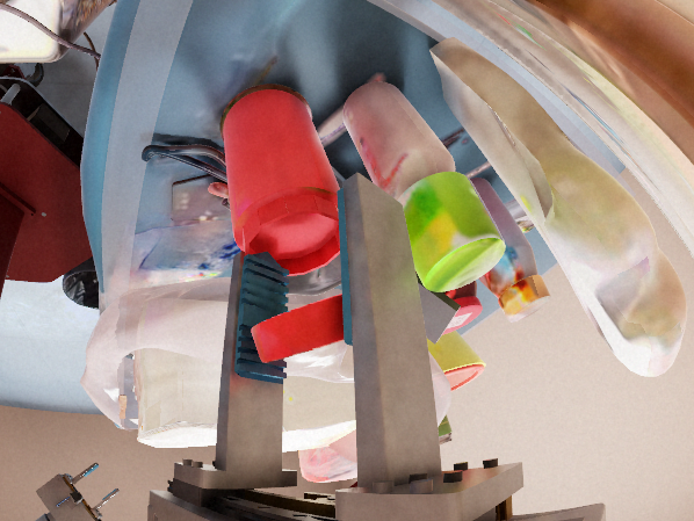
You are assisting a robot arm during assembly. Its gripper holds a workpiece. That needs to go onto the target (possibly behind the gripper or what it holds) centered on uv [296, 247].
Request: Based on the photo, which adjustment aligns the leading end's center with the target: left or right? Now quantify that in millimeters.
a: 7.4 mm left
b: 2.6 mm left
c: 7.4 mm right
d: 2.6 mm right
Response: b

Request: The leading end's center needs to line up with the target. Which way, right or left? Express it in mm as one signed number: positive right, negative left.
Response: -2.6

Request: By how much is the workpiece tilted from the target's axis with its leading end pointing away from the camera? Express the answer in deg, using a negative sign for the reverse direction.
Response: -21.2

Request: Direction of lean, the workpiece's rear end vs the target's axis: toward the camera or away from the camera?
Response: away

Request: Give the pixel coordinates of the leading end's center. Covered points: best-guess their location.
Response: (320, 307)

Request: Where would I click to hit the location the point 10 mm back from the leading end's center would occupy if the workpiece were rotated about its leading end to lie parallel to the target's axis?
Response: (328, 334)

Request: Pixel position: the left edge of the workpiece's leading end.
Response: (251, 328)

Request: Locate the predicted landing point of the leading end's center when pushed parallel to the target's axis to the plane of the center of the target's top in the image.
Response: (300, 234)

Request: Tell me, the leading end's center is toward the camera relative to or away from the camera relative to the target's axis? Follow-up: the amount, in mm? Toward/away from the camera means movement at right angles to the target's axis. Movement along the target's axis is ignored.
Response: toward, 7.4 mm

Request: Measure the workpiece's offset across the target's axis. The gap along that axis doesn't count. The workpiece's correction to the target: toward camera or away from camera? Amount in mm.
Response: Away from camera, 7.4 mm.

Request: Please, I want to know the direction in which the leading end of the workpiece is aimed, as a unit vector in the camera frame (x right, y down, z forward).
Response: [-0.31, -0.92, 0.24]

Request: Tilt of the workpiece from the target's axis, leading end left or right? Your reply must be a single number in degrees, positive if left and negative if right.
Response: 3.0

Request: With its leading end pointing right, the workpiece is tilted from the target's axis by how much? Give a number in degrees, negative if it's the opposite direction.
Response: -3.0
